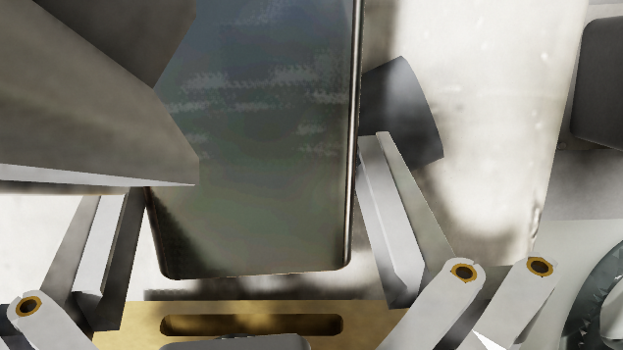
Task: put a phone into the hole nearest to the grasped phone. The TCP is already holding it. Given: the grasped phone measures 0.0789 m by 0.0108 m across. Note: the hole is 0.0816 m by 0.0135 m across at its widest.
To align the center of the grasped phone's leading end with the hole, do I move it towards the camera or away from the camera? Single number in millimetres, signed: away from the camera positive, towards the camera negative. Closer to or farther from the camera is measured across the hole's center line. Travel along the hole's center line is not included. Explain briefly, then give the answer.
Leading end at (256, 269), hole at (250, 324)
Gap along the axis ≈ 28.4 mm
Pushed straight in, it lands at (260, 319)
Its miss has a component of 4.2 px away from the camera
Scale that way ≈ 1.61 px/mm
Offset = 4.2 / 1.61 = 2.6 mm
So: -2.6
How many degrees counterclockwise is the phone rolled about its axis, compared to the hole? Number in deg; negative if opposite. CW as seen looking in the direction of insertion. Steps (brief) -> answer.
Across its leading end, its midline runs from (165, 275) to (347, 264)
Matched to the hole, that would run from (166, 270) to (348, 268)
So it's rolled about 5° counterclockwise
So: 5
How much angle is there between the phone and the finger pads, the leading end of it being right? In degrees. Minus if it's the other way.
-1
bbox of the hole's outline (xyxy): [159, 313, 343, 336]
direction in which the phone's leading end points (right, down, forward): [0.04, 0.84, 0.53]
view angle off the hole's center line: 45 degrees
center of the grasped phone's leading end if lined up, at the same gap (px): (245, 274)
